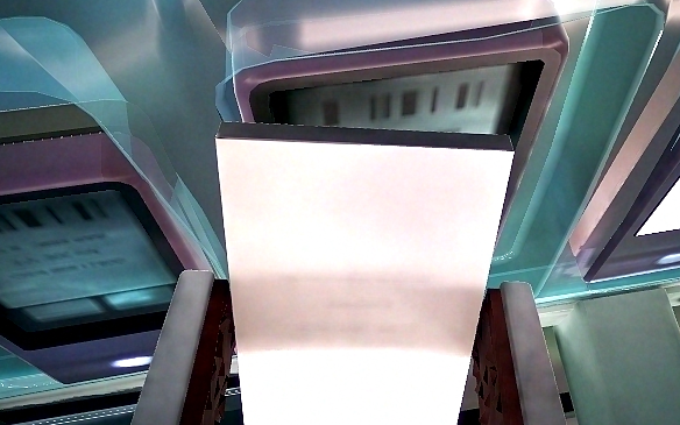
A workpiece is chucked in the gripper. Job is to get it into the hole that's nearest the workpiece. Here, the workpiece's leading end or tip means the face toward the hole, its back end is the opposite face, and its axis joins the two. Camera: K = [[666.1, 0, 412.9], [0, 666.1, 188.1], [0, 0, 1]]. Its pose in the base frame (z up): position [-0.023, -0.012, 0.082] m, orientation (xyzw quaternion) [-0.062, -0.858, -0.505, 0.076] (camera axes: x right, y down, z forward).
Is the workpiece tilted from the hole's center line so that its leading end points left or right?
right
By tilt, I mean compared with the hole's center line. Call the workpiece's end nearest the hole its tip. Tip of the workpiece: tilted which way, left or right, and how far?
6° to the right
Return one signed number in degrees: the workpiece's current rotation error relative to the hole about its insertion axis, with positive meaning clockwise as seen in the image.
5
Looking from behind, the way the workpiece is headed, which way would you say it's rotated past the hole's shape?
Clockwise.
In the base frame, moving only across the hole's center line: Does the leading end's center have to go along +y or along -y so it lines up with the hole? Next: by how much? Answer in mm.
4.4 mm +y
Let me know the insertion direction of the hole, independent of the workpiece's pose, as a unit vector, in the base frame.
[0.00, 0.00, -1.00]
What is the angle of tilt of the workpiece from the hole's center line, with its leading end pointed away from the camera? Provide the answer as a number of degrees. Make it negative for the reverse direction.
25
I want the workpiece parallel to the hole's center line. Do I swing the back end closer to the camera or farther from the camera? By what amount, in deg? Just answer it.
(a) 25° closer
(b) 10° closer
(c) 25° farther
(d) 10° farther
c
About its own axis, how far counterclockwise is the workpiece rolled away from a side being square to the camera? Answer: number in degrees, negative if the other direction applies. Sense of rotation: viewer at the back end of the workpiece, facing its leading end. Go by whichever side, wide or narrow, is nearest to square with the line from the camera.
-2
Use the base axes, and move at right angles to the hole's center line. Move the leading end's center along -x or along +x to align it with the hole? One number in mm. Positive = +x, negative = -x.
-11.4
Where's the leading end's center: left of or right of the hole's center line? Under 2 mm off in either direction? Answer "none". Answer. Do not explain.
left
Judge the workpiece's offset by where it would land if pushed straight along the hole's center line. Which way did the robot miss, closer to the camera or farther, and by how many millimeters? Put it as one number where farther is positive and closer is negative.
-4.5 mm
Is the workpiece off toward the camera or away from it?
toward
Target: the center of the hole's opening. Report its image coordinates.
[401, 187]
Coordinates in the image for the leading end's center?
[358, 293]
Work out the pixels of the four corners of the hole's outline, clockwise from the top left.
[263, 90], [549, 57], [483, 245], [304, 273]
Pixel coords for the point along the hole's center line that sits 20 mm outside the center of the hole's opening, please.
[422, 282]
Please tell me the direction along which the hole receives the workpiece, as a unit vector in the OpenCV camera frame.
[-0.19, -0.86, 0.48]
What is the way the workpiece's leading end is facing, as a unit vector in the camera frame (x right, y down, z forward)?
[-0.05, -0.59, 0.80]
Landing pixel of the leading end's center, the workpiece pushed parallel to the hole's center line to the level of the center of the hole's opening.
[341, 187]
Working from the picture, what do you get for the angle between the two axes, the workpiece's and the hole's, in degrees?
26
